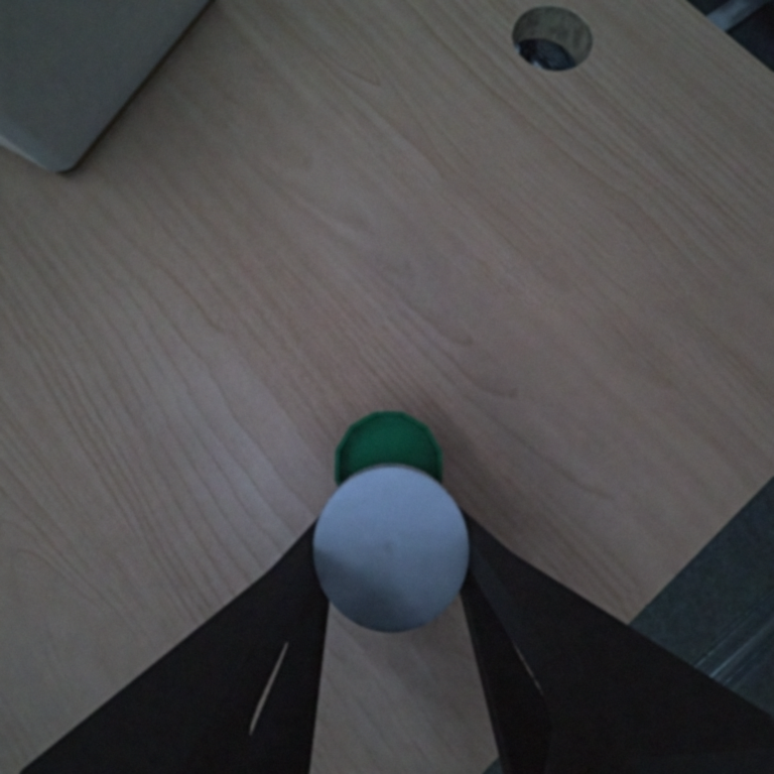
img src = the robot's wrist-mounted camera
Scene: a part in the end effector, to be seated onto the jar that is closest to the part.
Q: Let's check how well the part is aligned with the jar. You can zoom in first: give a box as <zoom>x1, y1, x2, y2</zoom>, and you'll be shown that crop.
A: <zoom>230, 310, 650, 730</zoom>
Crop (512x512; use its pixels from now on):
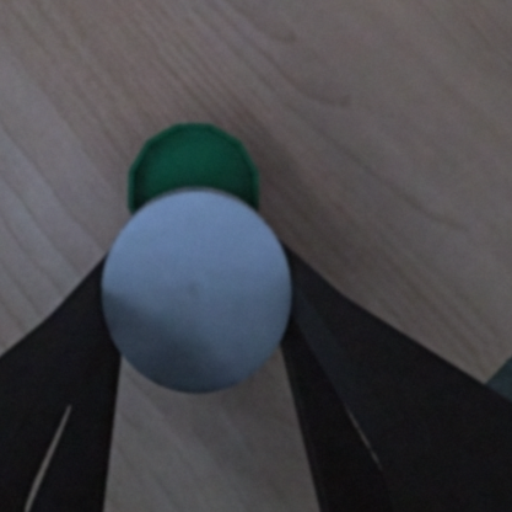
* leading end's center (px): (196, 276)
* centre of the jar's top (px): (193, 189)
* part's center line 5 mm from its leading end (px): (196, 283)
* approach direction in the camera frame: [-0.01, 0.16, 0.99]
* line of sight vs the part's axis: 15 degrees
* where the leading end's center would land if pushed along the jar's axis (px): (195, 268)
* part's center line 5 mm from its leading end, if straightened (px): (196, 283)

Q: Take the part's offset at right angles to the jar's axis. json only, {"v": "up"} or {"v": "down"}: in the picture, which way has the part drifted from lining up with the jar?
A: {"v": "down"}

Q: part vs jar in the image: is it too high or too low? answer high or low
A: low

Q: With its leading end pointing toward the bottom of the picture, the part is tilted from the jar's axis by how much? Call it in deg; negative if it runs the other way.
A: 0

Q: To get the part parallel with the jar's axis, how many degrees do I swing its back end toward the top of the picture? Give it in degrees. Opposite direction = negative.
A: 0

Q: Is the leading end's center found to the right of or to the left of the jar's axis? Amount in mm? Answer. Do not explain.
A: 0.6 mm right
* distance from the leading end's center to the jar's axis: 19.4 mm
